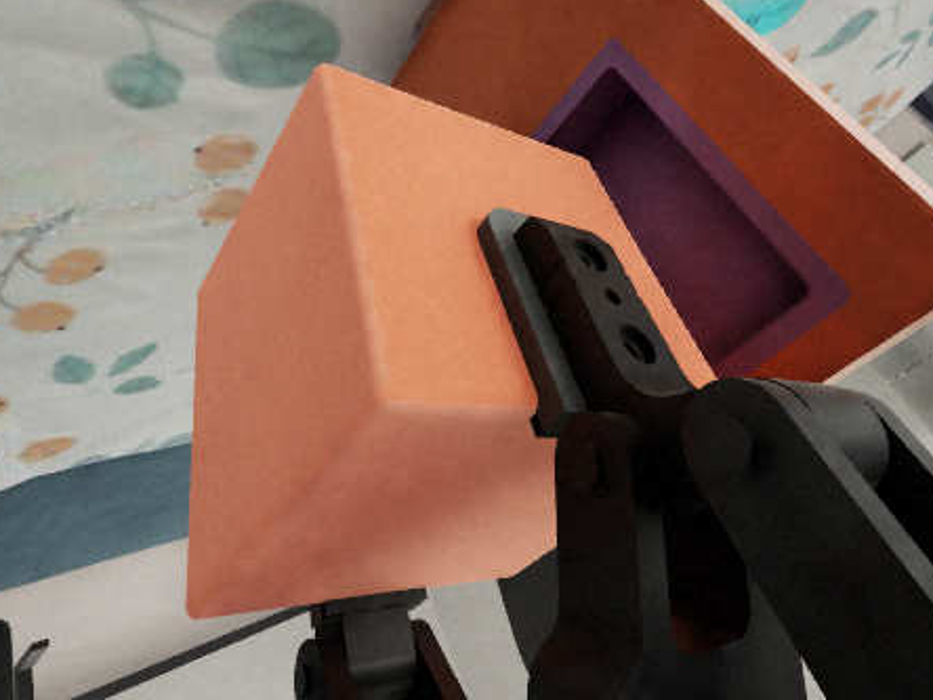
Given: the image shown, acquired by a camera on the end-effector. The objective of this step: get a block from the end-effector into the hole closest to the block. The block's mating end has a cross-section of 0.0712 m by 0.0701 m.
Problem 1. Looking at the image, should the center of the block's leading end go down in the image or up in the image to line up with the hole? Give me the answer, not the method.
Up

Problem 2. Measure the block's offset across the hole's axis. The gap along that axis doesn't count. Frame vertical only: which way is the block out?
Toward the bottom

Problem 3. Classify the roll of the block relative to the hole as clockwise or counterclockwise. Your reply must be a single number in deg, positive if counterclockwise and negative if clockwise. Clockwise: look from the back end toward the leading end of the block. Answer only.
0

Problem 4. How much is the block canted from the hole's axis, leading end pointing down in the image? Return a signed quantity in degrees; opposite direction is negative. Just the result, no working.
11

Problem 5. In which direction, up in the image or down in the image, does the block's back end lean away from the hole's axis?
Up

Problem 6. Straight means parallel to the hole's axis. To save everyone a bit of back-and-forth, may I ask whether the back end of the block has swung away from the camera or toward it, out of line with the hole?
Away

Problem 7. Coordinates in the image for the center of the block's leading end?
(553, 359)

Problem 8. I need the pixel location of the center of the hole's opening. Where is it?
(596, 263)

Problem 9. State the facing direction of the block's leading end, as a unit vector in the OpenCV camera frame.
[0.80, 0.23, 0.55]

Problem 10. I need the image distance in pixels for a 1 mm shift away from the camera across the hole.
3.2

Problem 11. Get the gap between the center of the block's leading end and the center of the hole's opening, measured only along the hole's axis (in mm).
18

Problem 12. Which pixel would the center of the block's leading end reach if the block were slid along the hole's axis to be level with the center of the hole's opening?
(595, 351)
